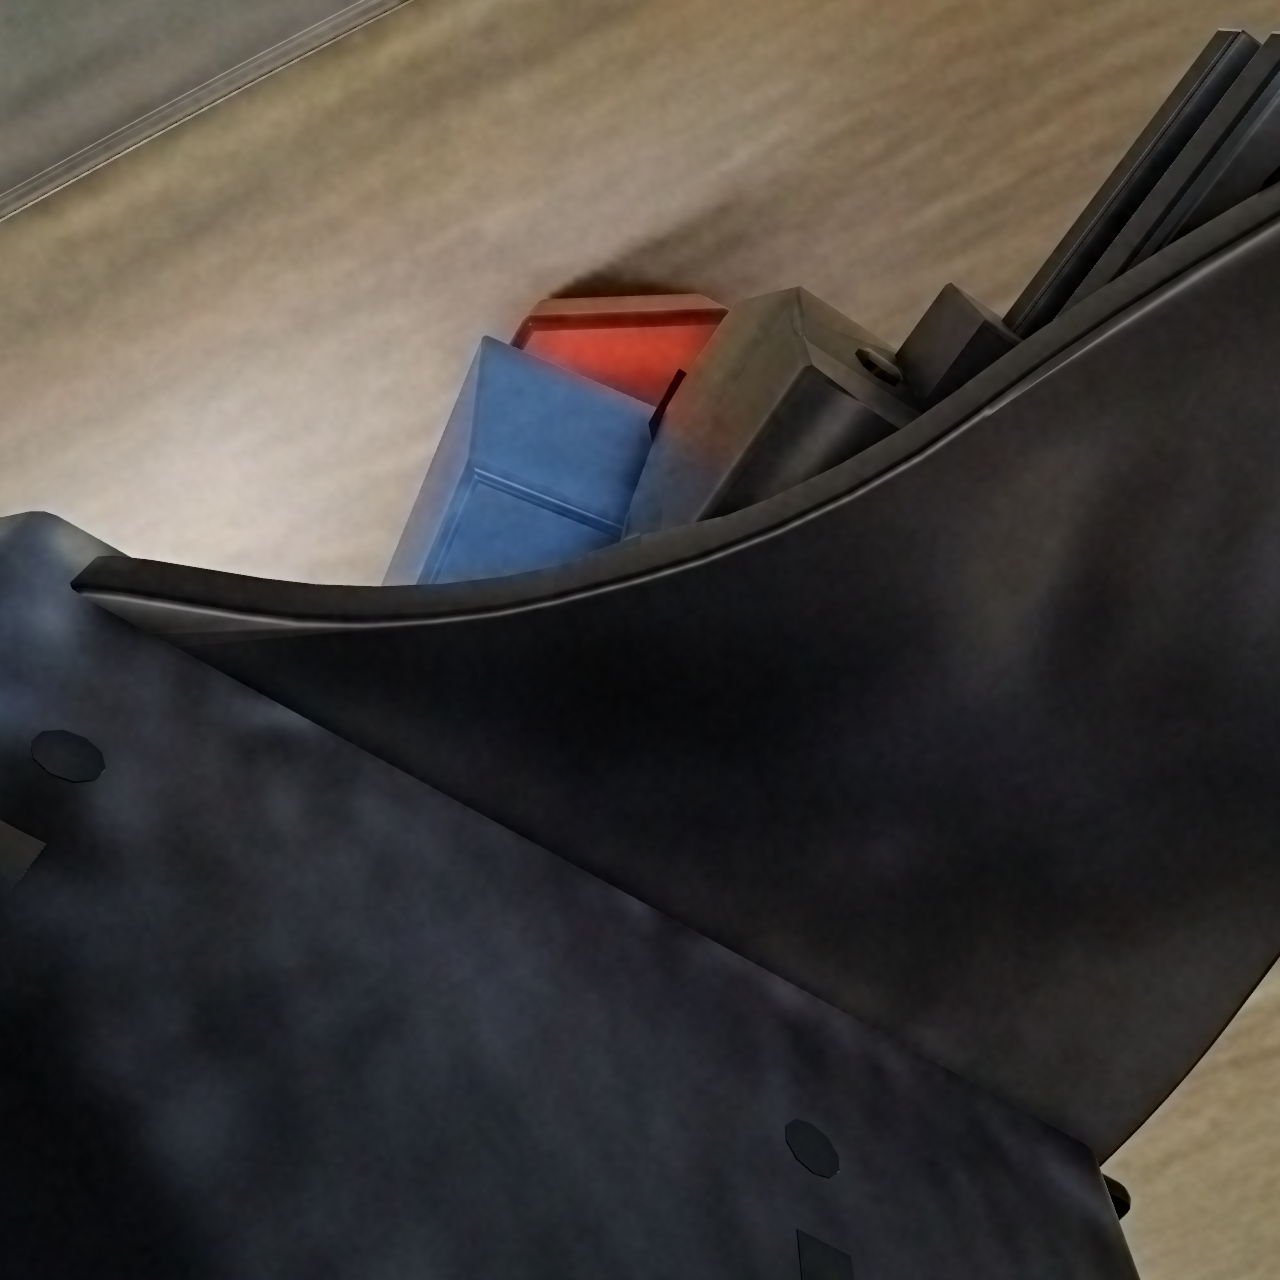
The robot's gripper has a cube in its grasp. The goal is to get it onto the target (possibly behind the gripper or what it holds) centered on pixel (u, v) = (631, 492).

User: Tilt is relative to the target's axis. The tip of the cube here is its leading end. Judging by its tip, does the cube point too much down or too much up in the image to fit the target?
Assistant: up

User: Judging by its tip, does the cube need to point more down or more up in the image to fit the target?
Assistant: down

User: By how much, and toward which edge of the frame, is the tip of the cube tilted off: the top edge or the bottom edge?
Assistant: 11° toward the top edge

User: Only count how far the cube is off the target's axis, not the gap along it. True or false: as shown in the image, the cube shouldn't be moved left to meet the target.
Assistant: True
